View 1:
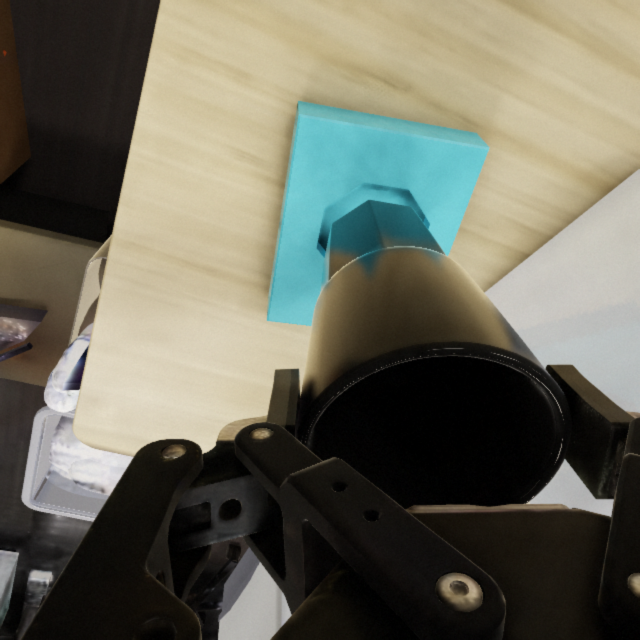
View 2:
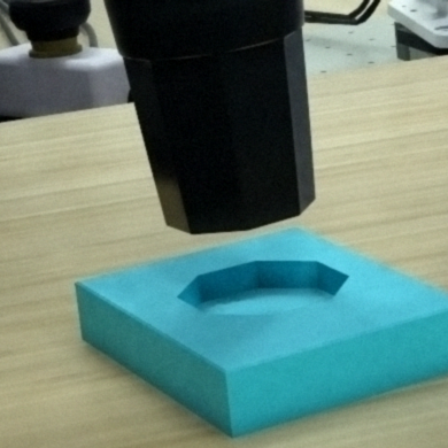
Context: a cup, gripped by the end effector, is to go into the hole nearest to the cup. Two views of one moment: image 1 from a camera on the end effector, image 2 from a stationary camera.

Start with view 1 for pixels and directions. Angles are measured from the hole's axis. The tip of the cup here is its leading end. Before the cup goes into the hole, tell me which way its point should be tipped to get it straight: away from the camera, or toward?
Toward
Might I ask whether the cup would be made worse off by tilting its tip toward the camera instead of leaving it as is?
No
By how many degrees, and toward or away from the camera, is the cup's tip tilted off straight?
4 degrees, away from the camera.
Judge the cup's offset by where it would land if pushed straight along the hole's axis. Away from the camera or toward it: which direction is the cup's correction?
Away from the camera.
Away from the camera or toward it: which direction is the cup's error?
Toward the camera.
